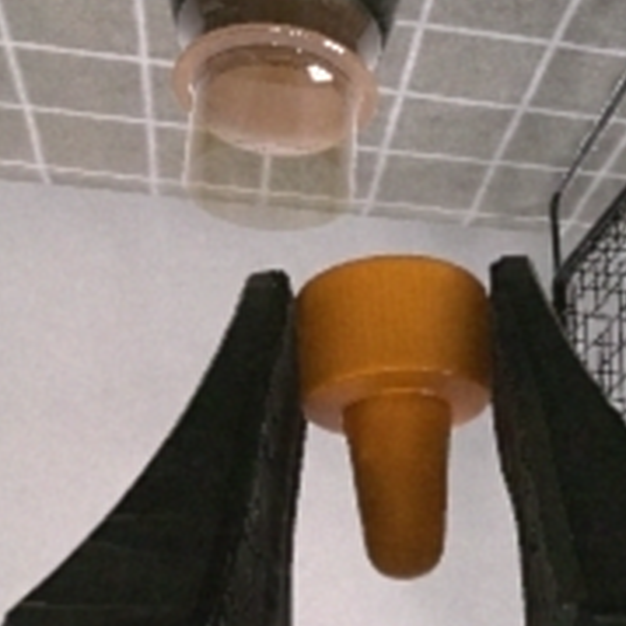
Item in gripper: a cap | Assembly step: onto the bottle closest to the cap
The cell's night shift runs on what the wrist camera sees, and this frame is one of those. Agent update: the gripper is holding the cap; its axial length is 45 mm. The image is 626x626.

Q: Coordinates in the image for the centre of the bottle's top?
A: [275, 110]
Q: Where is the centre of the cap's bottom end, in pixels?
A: [390, 303]
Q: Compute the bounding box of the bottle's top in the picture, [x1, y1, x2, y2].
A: [189, 56, 359, 155]
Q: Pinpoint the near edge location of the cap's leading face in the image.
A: [398, 252]
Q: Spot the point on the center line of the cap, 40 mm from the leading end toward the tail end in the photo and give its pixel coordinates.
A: [405, 547]
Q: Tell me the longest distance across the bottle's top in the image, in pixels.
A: 171 px
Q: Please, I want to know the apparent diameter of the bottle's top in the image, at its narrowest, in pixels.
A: 99 px
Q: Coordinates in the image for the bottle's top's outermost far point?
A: [277, 156]
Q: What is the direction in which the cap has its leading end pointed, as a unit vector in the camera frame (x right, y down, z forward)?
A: [-0.06, -0.91, 0.41]
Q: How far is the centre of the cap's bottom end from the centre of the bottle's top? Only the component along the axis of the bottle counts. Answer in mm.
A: 25 mm
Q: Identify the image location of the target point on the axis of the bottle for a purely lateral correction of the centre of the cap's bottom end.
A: [264, 254]
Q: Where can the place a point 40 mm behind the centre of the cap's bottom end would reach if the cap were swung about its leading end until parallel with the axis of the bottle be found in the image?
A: [384, 551]
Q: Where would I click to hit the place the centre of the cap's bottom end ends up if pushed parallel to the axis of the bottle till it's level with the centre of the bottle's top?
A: [393, 169]
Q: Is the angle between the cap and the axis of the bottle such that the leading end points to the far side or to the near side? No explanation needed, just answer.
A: far side
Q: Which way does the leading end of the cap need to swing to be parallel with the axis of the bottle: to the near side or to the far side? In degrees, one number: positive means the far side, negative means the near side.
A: -4
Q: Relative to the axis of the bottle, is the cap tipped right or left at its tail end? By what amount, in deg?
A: right, 4°
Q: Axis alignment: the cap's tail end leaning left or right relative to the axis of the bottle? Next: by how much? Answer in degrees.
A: right, 4°
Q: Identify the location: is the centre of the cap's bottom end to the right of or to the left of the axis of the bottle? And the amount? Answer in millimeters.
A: right, 20 mm
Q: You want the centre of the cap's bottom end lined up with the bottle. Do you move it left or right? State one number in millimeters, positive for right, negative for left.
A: -20
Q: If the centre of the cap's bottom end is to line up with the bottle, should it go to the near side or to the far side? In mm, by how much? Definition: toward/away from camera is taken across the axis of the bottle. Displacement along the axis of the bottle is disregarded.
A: near side, 15 mm
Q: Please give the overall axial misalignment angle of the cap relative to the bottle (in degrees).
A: 6°
